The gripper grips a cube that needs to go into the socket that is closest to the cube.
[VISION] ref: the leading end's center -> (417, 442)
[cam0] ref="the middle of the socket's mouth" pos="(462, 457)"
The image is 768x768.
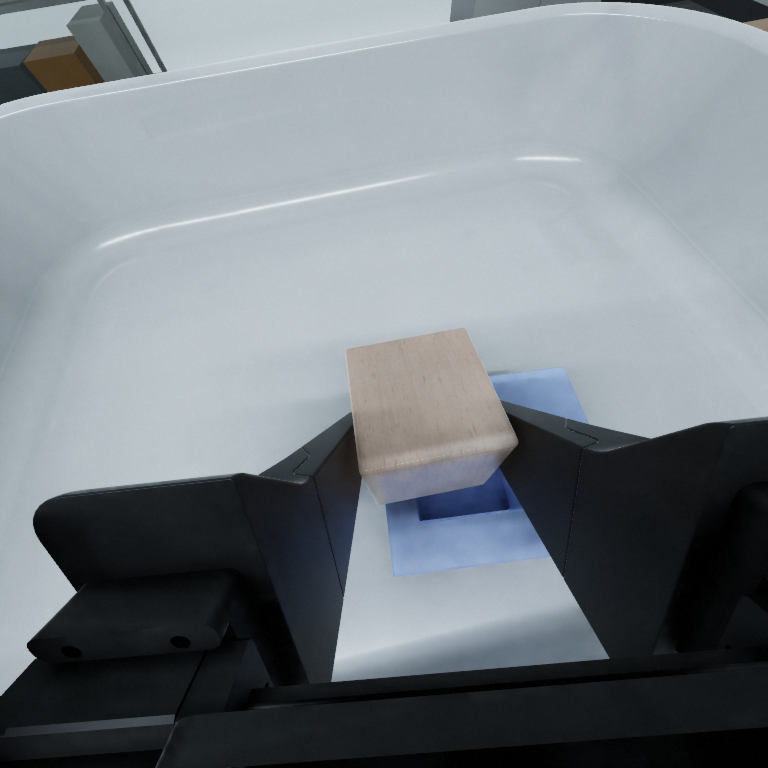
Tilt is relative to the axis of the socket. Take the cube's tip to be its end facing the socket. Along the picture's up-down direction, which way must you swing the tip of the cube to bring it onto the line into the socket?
Upward
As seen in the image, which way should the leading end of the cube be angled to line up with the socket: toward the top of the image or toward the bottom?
top
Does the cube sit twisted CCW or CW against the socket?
It sits twisted 4° CCW.
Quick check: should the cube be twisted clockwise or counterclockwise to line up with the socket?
clockwise
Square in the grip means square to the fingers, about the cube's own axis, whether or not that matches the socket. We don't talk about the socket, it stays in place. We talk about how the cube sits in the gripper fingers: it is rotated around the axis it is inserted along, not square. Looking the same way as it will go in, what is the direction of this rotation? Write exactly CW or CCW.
CCW
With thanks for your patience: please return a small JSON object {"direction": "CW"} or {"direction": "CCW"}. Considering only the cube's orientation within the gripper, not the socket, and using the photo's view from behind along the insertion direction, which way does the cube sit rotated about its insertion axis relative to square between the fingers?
{"direction": "CCW"}
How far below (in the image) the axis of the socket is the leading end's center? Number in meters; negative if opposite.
-0.0048
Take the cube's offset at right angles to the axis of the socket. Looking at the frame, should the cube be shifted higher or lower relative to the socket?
Lower
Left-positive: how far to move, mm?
-21.7 mm
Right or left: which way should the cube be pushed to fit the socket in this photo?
It should be pushed to the right.
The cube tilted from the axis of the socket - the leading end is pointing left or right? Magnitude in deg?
1 deg right
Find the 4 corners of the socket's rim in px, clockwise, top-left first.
(402, 413), (499, 401), (532, 509), (419, 523)
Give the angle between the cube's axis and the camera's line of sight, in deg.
21
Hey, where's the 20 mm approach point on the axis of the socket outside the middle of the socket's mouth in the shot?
(472, 449)
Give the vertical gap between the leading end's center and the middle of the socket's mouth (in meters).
0.0124
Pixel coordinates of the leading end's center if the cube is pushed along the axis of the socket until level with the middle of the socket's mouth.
(416, 447)
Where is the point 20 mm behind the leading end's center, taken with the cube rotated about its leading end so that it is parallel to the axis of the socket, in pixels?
(420, 430)
